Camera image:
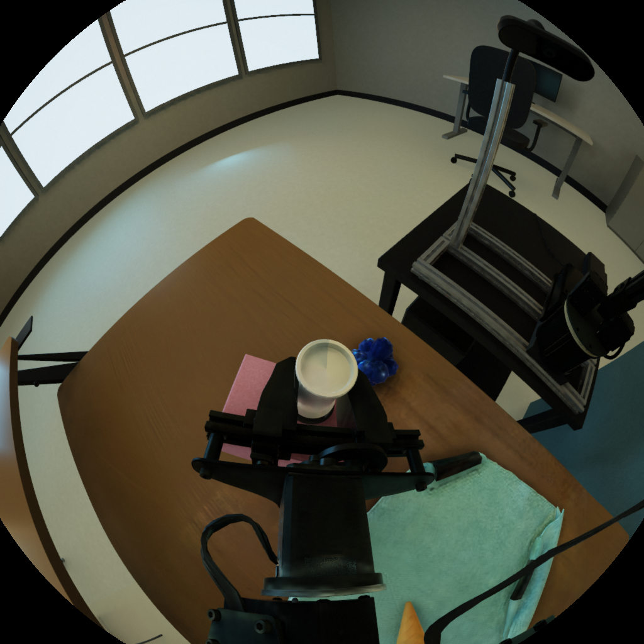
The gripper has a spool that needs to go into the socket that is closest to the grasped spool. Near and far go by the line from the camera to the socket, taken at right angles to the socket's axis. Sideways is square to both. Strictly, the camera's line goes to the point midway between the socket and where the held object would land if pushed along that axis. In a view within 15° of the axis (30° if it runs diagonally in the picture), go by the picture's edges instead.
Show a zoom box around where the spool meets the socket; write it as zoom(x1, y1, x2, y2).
zoom(260, 300, 420, 460)
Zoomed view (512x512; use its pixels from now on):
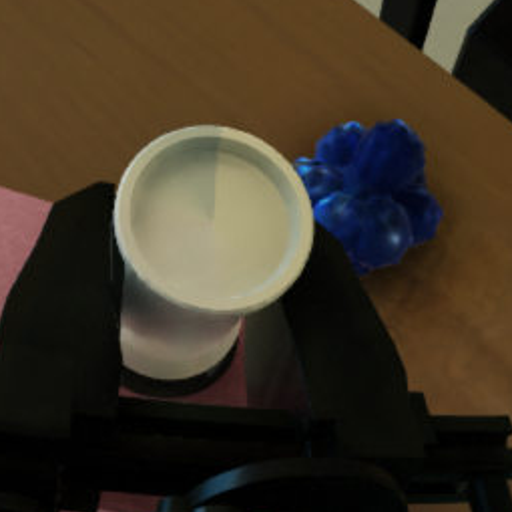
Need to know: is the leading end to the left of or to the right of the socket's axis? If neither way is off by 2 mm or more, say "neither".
neither
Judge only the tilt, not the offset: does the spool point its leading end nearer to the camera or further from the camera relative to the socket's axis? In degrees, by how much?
Further, 15.2°
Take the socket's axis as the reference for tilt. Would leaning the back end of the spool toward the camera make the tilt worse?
Yes
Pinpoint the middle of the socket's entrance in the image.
(158, 321)
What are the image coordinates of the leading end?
(167, 307)
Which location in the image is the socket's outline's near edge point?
(127, 380)
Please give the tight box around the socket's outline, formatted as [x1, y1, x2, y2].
[84, 258, 229, 389]
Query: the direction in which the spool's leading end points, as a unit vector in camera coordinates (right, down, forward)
[-0.18, 0.52, 0.84]
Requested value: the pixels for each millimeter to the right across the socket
5.0
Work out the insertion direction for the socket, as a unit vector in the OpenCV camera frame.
[-0.28, 0.69, 0.66]
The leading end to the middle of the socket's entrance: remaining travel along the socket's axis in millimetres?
6 mm
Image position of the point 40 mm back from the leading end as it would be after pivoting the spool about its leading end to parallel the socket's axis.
(229, 185)
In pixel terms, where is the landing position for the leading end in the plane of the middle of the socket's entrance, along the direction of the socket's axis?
(160, 320)
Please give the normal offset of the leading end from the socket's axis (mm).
1 mm
